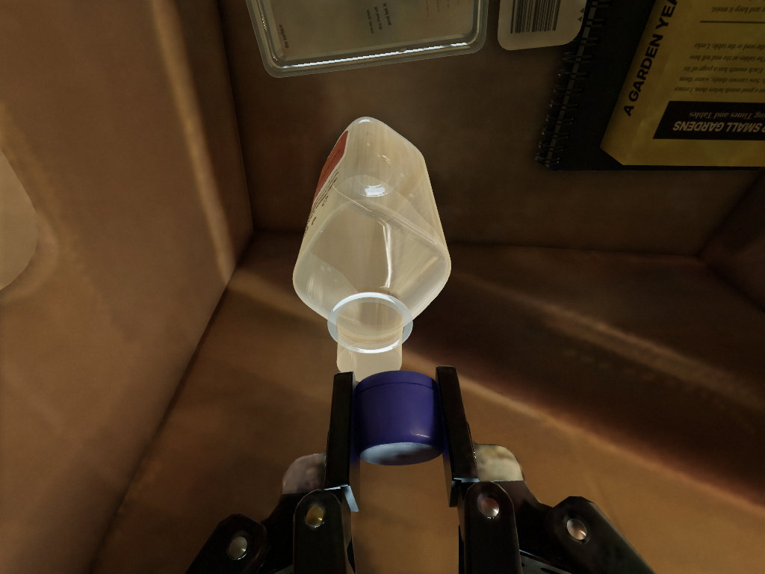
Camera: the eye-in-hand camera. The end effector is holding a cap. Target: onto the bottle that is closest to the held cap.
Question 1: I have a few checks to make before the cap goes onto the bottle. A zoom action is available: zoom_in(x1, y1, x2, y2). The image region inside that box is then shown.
zoom_in(290, 280, 490, 480)
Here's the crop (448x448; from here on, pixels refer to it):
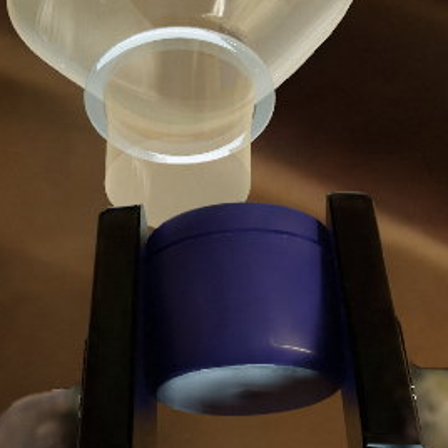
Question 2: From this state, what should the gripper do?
Tilt the cap's tail end 10 deg closer to the camera, pivoting on its leading end. Move the cap 9.2 mm left and 6.0 mm closer to the camera. Then push it straight on.
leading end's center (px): [238, 243]
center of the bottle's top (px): [178, 186]
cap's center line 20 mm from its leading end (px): [245, 378]
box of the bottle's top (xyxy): [105, 138, 250, 229]
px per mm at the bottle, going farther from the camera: 4.0
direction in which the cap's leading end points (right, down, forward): [-0.03, -0.77, 0.64]
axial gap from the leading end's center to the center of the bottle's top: 6.4 mm
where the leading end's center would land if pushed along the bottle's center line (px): [236, 209]
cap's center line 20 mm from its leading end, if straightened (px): [244, 368]
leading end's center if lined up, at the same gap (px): [177, 220]
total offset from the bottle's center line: 11.0 mm
